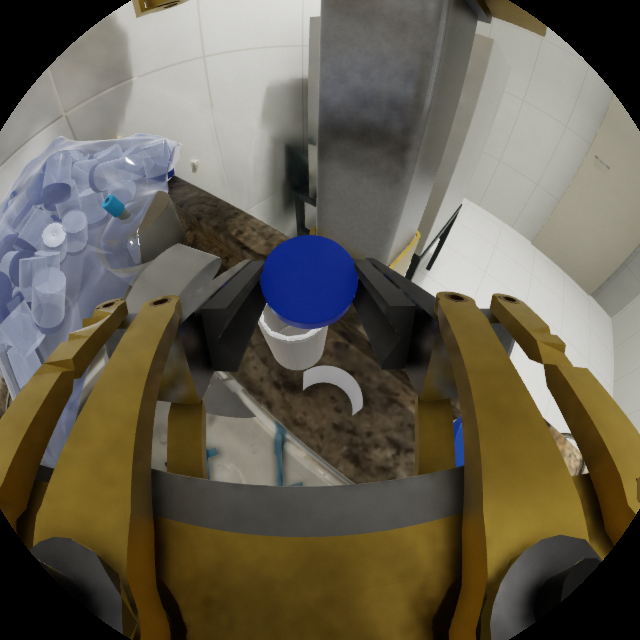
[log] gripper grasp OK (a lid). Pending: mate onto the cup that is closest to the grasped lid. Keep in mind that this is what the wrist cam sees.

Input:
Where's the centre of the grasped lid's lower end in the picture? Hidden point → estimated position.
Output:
[309, 284]

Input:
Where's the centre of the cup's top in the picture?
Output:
[292, 307]

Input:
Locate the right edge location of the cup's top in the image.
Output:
[327, 304]

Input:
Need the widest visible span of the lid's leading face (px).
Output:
91 px

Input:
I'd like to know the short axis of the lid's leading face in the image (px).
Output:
84 px

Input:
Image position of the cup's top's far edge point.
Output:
[291, 280]

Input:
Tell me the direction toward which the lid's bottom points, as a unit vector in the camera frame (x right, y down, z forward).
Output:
[-0.03, 0.26, 0.97]

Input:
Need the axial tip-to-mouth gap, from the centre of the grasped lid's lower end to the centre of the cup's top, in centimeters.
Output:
2.2 cm

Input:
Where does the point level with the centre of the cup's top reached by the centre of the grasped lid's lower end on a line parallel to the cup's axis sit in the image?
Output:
[309, 308]

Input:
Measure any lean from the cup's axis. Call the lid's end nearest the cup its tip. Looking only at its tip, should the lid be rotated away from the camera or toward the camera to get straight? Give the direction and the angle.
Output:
Toward the camera, 15°

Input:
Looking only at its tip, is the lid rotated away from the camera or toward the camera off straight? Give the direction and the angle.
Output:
Away from the camera, 15°

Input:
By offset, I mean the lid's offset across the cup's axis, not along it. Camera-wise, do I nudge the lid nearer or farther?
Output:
farther

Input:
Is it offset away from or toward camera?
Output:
Toward

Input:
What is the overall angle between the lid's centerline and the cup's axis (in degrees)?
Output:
15 deg
